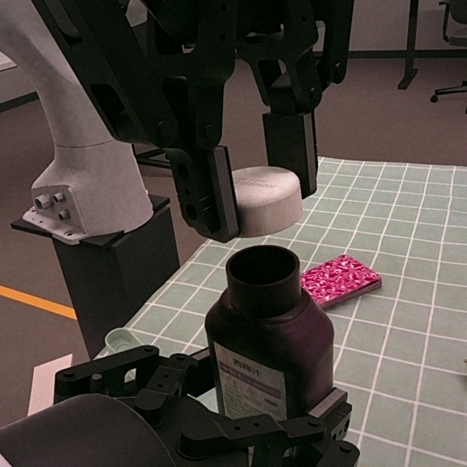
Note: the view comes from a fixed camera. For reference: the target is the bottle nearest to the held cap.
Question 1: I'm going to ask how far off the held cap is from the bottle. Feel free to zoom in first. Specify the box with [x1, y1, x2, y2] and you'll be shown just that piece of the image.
[180, 160, 340, 320]
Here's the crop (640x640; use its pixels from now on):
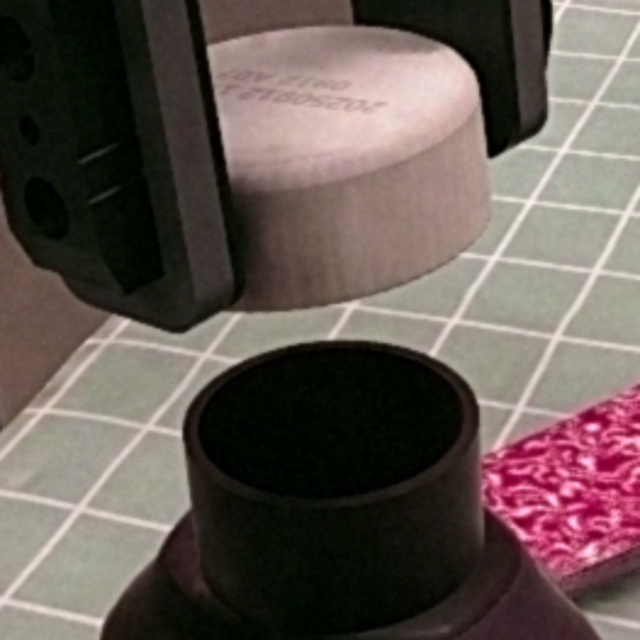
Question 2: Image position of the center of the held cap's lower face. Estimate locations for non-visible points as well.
[302, 225]
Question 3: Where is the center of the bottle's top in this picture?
[329, 417]
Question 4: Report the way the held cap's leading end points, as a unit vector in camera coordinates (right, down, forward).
[0.15, 0.89, 0.43]
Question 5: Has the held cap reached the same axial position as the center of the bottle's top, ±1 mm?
no
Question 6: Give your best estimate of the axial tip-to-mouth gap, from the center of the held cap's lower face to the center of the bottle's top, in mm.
25.8 mm
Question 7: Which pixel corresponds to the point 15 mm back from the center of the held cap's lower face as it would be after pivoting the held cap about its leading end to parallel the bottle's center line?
[292, 100]
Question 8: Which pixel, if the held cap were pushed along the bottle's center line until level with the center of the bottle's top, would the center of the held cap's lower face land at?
[317, 422]
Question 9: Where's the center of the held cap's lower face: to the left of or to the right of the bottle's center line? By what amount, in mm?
left, 1.5 mm
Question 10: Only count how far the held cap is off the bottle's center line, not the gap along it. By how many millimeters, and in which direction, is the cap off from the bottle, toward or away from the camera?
1.1 mm toward the camera
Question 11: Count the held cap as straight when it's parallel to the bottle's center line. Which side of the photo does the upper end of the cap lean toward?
The left.
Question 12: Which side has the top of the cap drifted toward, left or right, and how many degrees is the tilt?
Left, 4°
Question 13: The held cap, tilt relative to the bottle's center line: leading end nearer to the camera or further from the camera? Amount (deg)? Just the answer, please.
nearer, 3°
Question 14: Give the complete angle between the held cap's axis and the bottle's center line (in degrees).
5°
